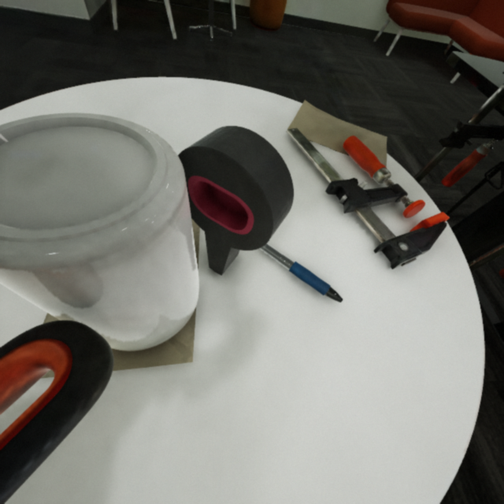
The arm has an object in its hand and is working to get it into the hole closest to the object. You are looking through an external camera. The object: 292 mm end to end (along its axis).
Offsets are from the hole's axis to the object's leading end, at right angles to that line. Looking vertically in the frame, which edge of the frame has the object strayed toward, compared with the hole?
The bottom edge

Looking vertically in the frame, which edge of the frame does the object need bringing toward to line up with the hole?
The top edge
